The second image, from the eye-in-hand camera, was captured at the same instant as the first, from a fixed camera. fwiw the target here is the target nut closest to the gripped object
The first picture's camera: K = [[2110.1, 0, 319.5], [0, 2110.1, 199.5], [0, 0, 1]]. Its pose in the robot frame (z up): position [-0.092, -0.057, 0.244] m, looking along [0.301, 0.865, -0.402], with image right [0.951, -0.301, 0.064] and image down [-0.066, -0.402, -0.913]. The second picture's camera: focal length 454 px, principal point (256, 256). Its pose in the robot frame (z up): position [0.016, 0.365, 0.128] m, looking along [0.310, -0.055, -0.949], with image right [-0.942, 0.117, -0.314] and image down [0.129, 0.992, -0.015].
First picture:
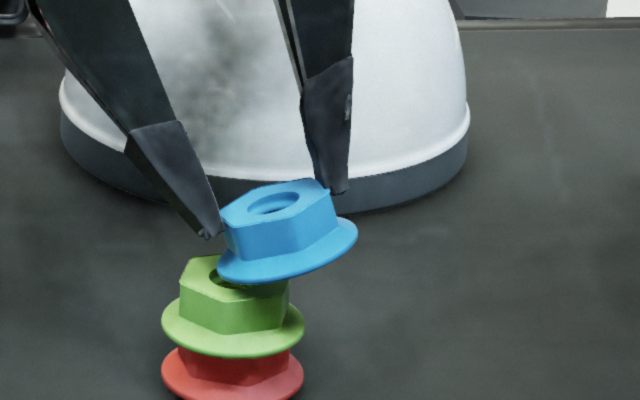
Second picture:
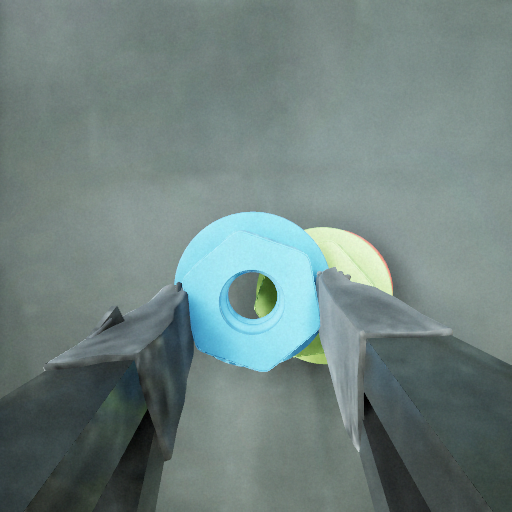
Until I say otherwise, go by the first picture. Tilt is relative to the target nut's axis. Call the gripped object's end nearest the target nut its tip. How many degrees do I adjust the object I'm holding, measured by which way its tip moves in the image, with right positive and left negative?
-18.8°

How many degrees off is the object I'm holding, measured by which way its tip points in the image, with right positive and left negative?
18.8°

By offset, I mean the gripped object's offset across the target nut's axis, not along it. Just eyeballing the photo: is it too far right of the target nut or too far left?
It's too far right.

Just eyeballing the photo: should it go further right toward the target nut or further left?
It should go further left.

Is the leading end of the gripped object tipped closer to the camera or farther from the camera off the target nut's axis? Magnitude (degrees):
closer, 4.2°

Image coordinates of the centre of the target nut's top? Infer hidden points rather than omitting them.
(235, 275)

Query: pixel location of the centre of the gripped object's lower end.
(288, 253)

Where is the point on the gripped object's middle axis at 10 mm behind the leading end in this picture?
(276, 214)

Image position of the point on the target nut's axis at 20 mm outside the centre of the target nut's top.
(239, 198)

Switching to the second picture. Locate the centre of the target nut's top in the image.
(312, 299)

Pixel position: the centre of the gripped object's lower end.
(253, 290)

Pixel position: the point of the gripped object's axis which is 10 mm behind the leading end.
(252, 299)

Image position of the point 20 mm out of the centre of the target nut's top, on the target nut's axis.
(290, 307)

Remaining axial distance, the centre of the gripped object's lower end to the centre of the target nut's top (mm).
6.6 mm

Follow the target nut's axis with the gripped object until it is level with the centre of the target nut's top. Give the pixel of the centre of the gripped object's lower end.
(262, 288)

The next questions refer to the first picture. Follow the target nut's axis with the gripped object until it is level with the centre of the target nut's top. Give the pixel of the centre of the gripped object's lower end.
(286, 279)
